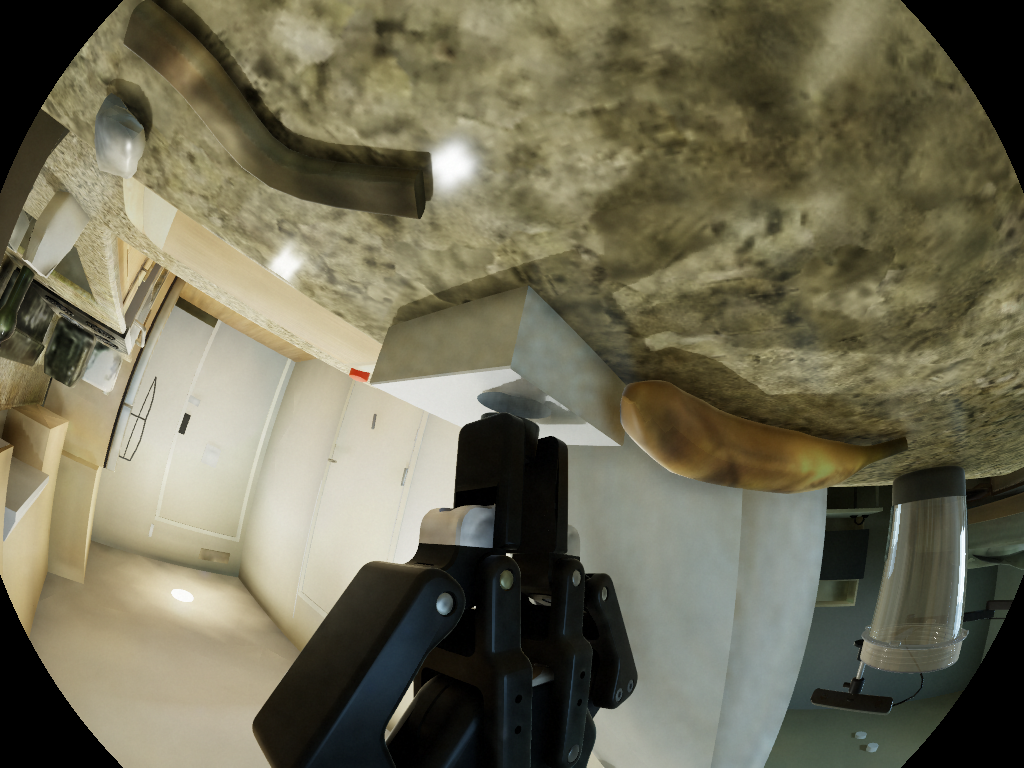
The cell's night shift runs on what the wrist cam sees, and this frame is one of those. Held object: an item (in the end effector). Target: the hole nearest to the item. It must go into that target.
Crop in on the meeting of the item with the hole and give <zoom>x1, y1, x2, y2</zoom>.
<zoom>440, 350, 580, 490</zoom>
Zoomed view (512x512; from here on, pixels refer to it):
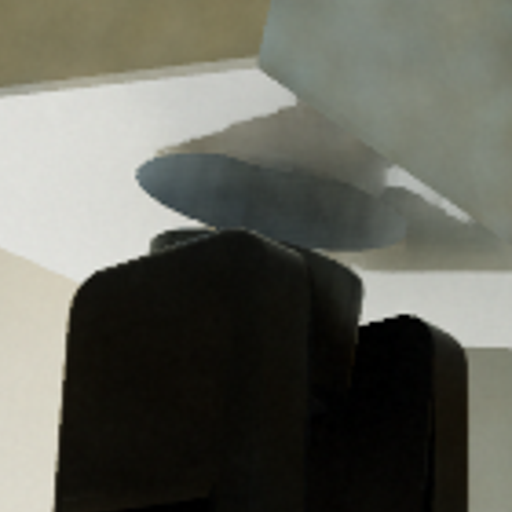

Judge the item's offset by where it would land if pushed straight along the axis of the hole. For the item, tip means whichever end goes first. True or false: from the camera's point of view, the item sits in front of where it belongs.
False

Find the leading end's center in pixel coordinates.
[258, 263]

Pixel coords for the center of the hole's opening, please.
[270, 206]

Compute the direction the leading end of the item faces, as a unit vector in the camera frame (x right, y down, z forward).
[0.20, -0.92, 0.34]

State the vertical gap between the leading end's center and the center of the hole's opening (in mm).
3.3 mm

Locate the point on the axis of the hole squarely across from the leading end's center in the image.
[262, 242]

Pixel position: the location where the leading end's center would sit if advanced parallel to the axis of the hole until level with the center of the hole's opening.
[265, 229]
